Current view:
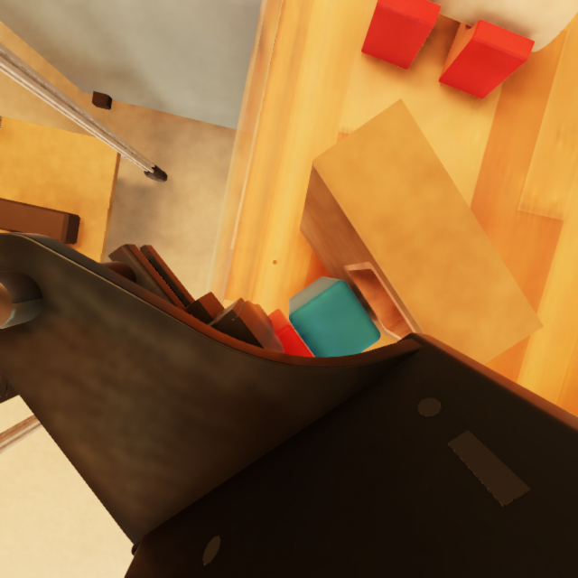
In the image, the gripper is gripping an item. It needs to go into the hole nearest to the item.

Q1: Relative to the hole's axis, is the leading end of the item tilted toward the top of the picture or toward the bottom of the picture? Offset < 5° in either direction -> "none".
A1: none

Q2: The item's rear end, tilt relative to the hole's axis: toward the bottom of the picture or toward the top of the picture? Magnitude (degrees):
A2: down, 4°

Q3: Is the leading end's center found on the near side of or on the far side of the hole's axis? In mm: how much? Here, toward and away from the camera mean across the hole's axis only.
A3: 0 mm

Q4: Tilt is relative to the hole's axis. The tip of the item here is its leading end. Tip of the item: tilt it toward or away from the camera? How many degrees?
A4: Toward, 5°

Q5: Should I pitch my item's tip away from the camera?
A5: No.

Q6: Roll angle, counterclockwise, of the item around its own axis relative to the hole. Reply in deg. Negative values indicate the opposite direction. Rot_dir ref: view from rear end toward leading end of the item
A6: -7

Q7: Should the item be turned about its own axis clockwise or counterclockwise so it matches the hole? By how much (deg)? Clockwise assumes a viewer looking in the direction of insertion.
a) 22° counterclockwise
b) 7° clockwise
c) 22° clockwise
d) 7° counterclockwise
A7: d

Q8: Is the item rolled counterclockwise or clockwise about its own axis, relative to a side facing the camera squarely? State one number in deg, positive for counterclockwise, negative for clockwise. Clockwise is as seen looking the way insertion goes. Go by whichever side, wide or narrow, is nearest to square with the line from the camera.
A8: -22

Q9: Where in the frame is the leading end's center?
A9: (306, 345)

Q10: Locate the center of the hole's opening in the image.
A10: (379, 304)

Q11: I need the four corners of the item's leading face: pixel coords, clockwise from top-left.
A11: (278, 306), (317, 359), (343, 396), (289, 324)

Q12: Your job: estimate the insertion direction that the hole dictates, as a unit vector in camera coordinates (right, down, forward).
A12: [0.83, -0.56, -0.04]

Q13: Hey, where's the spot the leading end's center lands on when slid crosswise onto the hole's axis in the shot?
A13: (309, 350)

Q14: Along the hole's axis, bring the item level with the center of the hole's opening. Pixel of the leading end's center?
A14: (375, 298)
